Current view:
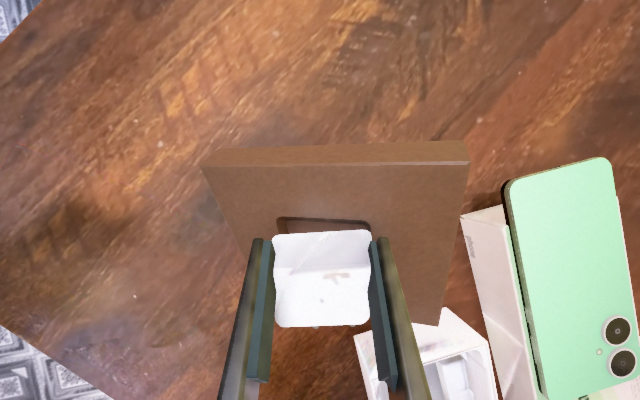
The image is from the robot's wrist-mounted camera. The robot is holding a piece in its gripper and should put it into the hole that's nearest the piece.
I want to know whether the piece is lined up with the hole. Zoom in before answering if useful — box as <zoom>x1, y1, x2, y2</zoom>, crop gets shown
<zoom>240, 140, 450, 350</zoom>
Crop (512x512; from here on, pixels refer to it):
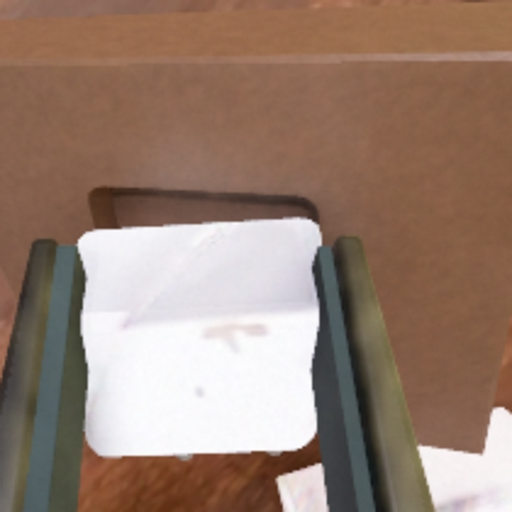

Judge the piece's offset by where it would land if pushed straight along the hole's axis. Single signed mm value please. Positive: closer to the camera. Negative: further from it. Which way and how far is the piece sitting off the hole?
2.7

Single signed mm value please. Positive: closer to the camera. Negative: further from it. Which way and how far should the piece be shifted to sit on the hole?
-2.7

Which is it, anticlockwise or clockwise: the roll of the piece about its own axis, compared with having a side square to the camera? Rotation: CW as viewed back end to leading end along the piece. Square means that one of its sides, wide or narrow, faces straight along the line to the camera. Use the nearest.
anticlockwise

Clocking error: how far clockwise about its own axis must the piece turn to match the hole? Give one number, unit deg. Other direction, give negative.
-4

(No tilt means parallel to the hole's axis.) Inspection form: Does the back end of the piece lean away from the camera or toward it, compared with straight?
The back end leans 3° toward the camera.

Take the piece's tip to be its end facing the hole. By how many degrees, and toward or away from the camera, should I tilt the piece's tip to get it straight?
3 degrees, toward the camera.

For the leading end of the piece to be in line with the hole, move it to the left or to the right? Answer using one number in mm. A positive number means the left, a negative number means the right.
0.2

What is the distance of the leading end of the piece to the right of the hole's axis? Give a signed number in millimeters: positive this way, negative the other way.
0.2

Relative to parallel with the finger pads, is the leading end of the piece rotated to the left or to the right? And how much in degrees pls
right, 1°

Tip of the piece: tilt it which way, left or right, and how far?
14° to the right
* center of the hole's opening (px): (204, 272)
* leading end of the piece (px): (198, 295)
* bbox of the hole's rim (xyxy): [72, 184, 325, 353]
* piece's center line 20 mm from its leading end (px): (198, 385)
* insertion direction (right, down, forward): [0.25, -0.60, 0.76]
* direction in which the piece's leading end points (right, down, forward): [0.01, -0.61, 0.79]
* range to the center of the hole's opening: 14.0 cm
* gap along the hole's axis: 8.1 mm
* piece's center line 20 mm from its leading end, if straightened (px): (171, 383)
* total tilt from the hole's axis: 14°
